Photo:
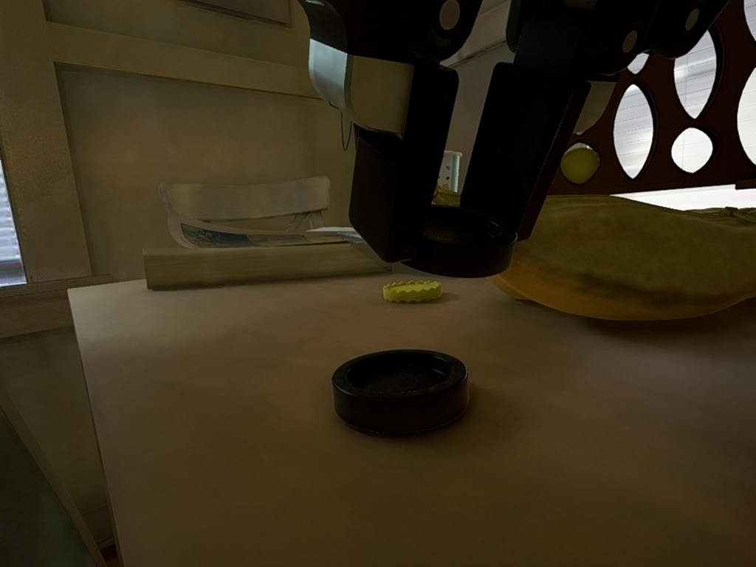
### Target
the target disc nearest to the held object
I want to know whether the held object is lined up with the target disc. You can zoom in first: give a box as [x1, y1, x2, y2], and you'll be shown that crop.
[250, 40, 600, 390]
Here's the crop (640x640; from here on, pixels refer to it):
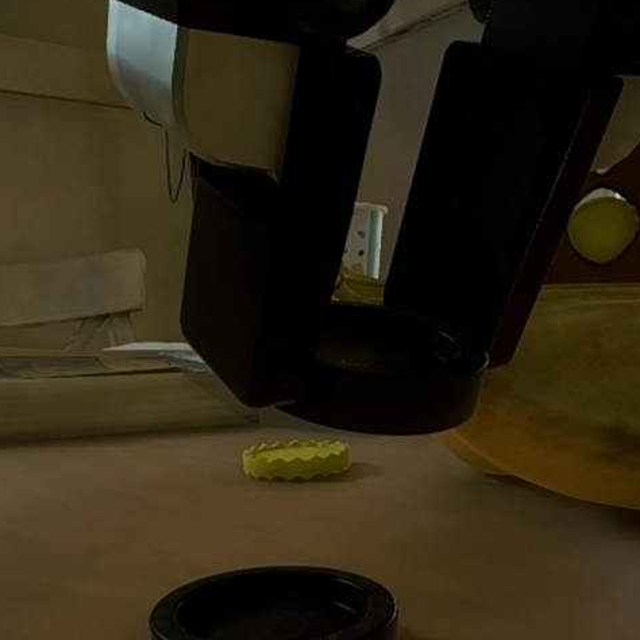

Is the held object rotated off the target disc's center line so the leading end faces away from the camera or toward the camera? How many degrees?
away, 17 degrees

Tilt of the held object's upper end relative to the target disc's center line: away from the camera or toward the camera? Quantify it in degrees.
toward, 17 degrees

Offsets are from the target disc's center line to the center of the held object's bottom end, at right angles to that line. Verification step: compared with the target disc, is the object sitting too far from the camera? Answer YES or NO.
YES

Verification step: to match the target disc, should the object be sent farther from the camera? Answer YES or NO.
NO

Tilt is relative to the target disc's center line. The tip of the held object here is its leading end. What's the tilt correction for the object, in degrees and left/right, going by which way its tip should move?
12° right

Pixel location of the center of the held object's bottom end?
[355, 385]

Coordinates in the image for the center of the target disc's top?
[271, 603]

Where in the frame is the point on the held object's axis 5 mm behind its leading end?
[362, 350]

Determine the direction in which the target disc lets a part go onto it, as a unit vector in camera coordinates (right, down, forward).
[0.08, 0.99, 0.15]

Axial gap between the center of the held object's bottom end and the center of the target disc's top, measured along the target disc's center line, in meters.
0.026 m

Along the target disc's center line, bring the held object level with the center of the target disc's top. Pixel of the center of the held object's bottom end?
[364, 571]
